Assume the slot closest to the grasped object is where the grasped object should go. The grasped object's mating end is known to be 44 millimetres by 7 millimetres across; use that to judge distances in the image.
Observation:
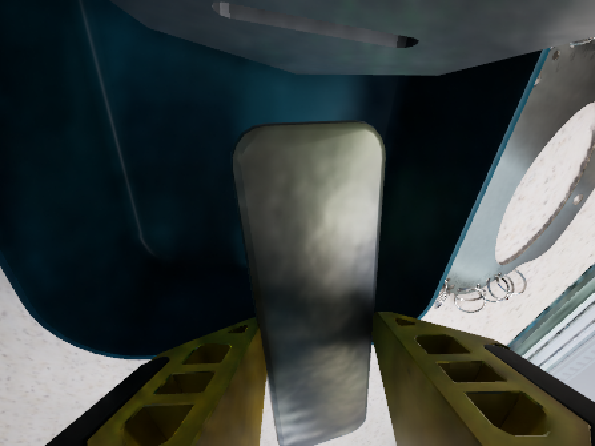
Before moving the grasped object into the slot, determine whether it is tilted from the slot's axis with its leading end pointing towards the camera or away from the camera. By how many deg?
4.5 degrees away

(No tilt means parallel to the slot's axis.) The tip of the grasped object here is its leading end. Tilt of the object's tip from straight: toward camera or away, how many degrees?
Away, 4.5°

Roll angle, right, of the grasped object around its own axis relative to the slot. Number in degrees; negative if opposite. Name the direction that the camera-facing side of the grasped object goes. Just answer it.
8.3

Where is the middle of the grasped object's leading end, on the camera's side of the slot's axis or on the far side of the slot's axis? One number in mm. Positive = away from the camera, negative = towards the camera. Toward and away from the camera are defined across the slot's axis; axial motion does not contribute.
0
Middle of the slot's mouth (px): [320, 27]
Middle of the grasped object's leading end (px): [310, 121]
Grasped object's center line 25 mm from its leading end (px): [314, 215]
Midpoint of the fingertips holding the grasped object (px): [318, 325]
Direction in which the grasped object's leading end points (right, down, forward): [-0.05, -0.91, -0.41]
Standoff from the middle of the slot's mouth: 19 mm
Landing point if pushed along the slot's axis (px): [319, 27]
